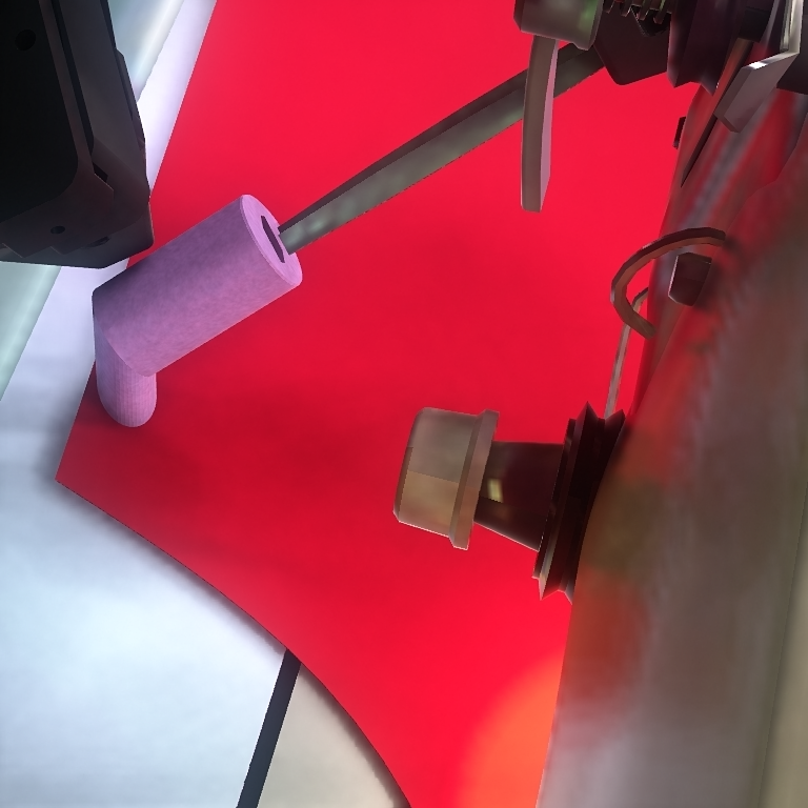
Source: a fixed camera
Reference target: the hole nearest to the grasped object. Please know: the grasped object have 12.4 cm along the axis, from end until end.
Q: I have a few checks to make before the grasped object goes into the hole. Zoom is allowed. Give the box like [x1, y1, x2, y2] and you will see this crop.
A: [240, 120, 440, 320]
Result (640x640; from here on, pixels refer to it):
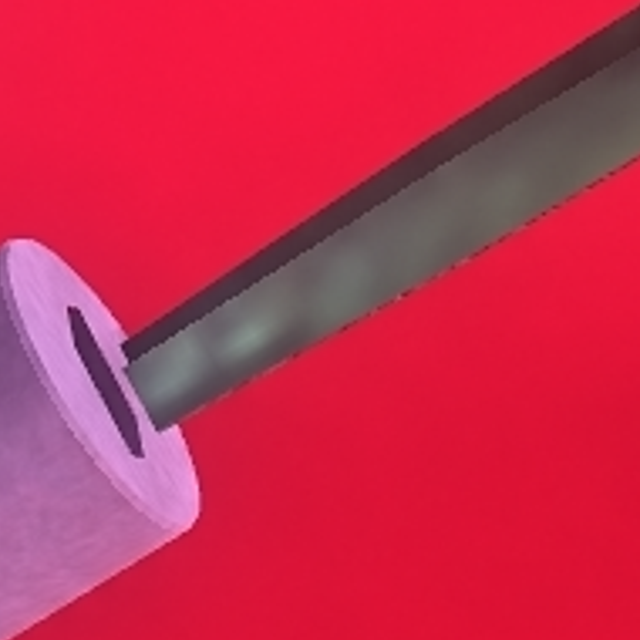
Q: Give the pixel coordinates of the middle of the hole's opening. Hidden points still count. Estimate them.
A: (105, 381)
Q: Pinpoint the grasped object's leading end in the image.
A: (135, 391)
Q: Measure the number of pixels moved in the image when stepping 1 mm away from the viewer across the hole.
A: 3.9
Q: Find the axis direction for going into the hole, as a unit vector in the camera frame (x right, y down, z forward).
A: [-0.83, 0.49, 0.25]
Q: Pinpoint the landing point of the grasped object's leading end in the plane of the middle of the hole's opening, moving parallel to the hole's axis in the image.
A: (112, 406)
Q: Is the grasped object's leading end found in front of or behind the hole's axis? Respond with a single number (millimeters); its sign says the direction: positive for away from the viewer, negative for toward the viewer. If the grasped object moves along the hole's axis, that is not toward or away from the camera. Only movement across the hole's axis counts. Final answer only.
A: -1.8
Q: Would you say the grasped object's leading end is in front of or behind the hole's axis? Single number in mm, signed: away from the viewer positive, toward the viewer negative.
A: -1.8
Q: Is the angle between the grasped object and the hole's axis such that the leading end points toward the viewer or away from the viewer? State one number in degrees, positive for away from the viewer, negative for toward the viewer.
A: -8
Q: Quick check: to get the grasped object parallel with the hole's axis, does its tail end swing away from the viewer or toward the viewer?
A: Toward
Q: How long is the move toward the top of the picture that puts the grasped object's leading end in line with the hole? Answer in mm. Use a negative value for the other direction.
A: 1.7
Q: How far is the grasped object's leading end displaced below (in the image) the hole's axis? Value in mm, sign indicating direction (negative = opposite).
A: 1.7
